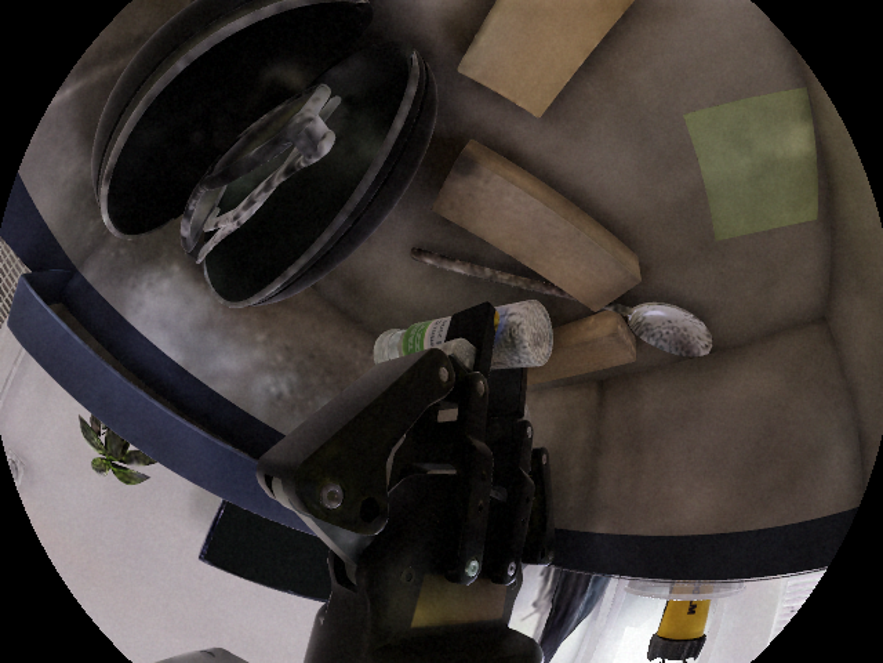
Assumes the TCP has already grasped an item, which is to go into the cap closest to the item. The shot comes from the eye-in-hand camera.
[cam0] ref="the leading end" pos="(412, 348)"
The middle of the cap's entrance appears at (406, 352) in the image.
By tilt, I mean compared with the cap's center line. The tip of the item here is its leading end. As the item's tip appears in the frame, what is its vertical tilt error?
Tip tilted up
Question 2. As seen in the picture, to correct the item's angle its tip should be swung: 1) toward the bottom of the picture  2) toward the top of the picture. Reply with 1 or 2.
1
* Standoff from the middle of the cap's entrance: 6 mm
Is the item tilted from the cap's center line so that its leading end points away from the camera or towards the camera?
Towards
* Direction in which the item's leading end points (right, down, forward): [-0.71, 0.12, 0.69]
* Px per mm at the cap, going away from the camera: 1.3
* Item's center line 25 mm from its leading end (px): (442, 345)
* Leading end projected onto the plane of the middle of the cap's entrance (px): (406, 351)
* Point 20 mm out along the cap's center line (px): (426, 343)
